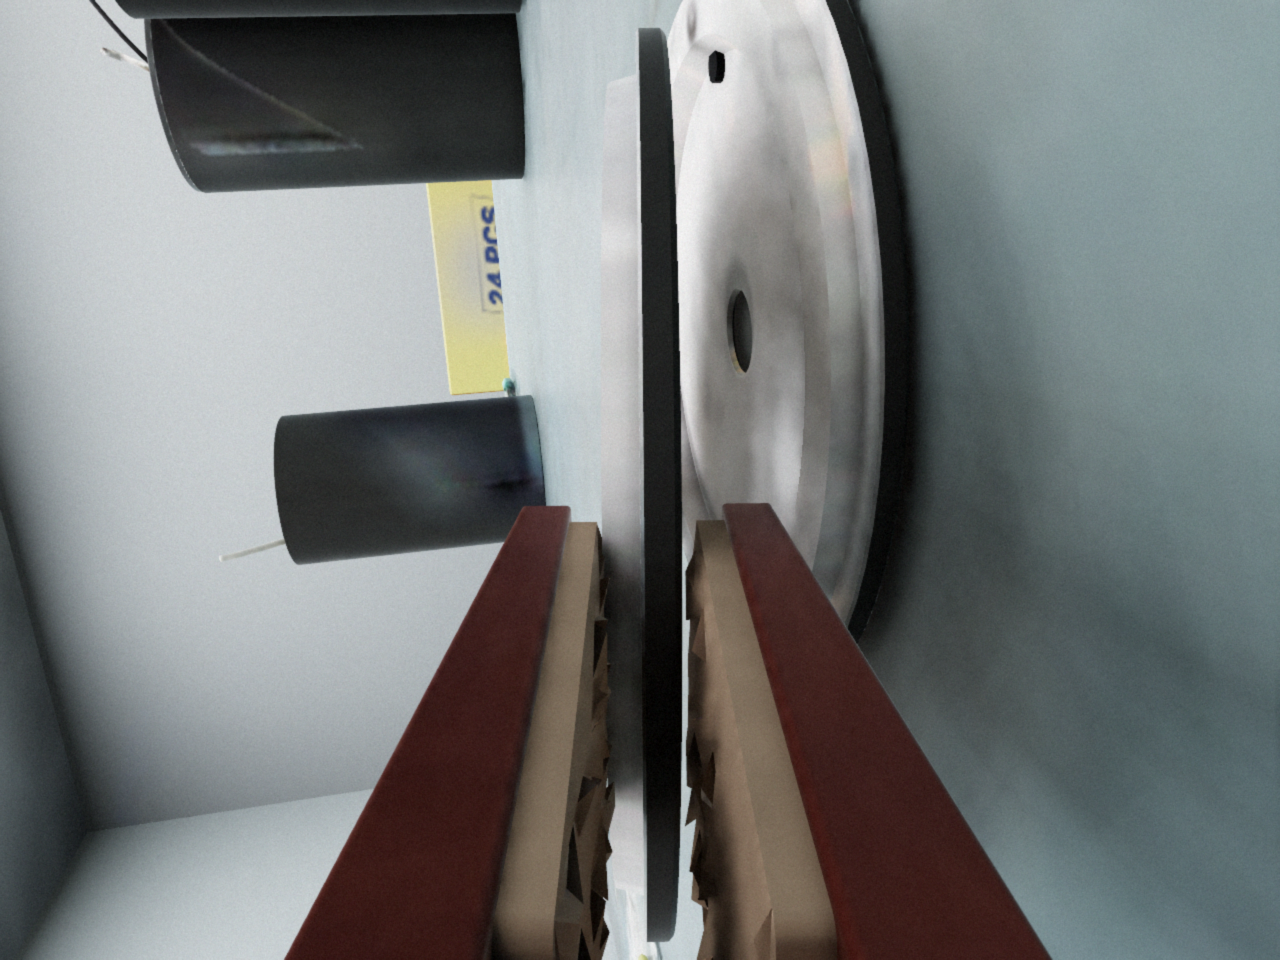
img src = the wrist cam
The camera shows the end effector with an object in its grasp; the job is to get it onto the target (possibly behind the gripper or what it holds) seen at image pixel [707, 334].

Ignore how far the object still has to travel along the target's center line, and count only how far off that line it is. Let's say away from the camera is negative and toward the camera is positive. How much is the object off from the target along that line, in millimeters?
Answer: +16.0 mm
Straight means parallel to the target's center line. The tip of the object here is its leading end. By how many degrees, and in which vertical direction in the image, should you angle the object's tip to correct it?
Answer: 5° up
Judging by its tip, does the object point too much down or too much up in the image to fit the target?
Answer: down
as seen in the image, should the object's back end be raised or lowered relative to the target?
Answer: it should be lowered.
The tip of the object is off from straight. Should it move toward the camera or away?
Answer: away
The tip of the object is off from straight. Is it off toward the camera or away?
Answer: toward
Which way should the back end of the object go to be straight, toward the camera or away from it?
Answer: Toward the camera, by 10°.
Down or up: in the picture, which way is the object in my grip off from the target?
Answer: down
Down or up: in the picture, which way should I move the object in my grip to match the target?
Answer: up
